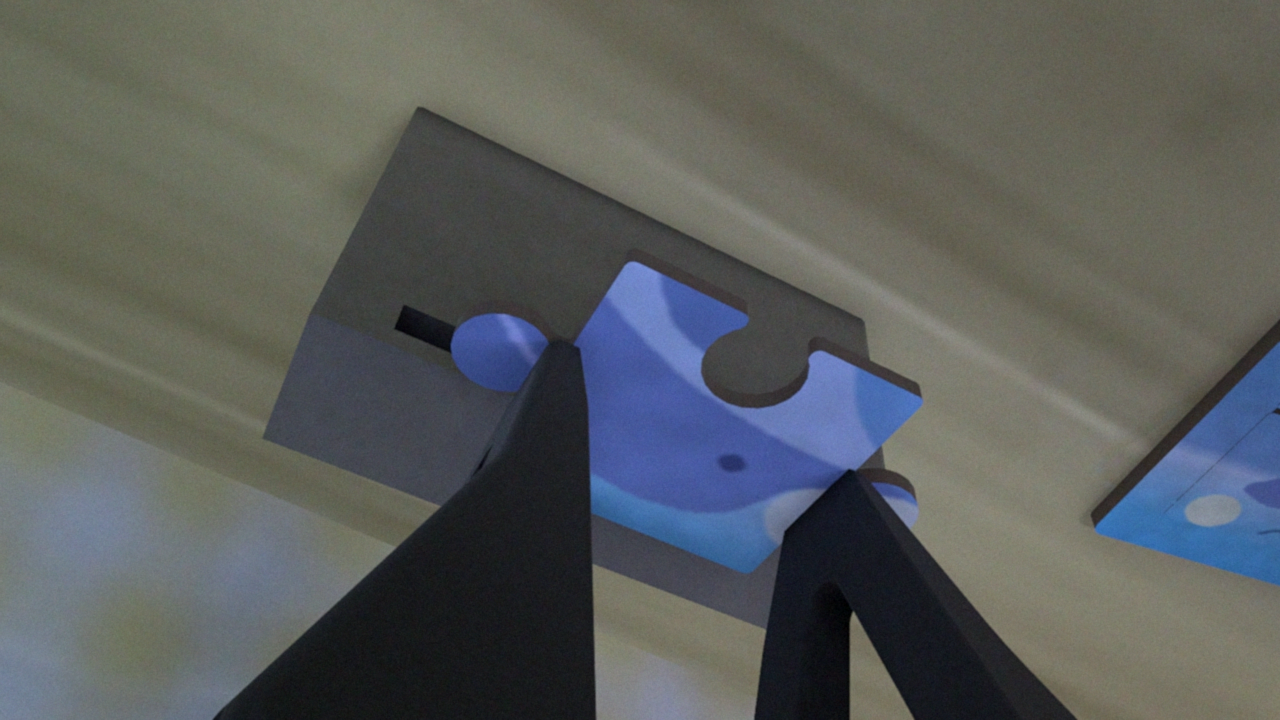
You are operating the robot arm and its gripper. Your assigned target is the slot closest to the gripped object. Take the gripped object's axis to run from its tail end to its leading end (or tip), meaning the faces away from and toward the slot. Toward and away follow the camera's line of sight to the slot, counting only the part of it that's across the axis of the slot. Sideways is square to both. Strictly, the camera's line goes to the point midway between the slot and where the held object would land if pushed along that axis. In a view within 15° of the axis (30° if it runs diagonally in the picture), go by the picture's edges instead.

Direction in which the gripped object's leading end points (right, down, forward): [-0.47, 0.65, 0.60]
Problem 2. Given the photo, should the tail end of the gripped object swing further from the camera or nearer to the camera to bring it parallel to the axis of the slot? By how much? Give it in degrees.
1° nearer
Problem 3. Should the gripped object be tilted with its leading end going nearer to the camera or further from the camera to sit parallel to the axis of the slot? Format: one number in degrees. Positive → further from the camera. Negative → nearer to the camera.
1
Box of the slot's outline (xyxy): [393, 304, 757, 482]
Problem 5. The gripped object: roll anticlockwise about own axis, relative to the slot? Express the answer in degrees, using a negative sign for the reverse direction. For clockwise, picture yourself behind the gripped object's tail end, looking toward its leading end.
0
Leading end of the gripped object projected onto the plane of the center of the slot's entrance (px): (583, 568)
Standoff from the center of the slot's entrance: 13.4 mm
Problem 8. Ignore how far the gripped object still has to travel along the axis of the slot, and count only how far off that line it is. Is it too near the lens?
Yes
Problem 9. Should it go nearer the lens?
No
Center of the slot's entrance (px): (587, 396)
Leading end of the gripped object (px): (624, 518)
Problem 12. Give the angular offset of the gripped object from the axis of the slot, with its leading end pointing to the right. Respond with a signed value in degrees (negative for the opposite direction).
0
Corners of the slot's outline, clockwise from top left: (403, 304), (757, 455), (757, 482), (393, 329)
